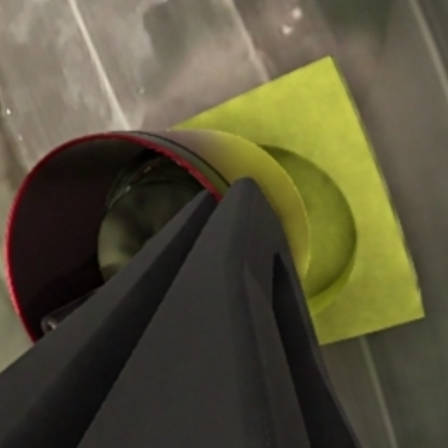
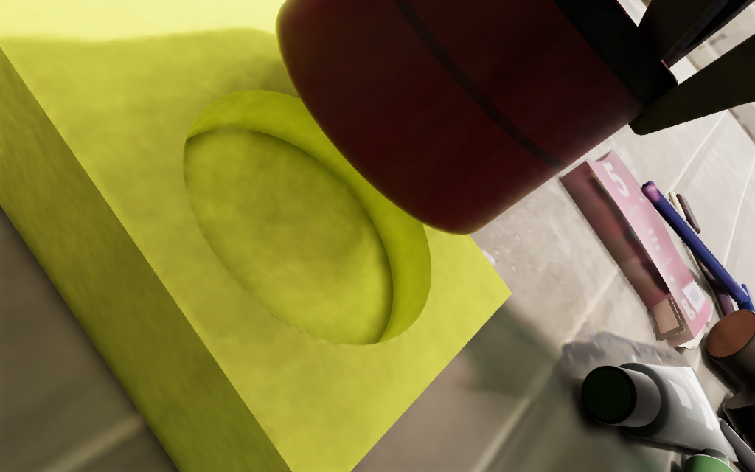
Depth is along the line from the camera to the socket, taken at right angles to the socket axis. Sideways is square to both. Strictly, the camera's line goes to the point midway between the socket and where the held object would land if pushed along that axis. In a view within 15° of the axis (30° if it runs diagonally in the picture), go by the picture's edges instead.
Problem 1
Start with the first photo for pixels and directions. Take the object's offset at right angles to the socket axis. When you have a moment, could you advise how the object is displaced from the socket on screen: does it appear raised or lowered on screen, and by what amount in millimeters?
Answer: Raised, 8 mm
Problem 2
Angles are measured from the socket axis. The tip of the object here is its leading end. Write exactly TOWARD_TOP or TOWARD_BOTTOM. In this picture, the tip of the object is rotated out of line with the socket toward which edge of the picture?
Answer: TOWARD_BOTTOM
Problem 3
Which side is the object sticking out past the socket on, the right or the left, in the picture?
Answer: left
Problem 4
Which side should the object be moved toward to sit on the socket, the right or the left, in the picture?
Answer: right
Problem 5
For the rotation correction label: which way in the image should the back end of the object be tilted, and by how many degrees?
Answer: Right, 4°
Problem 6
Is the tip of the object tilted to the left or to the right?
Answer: The tip is tilted to the right.
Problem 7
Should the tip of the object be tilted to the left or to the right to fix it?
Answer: The tip should be tilted to the left.
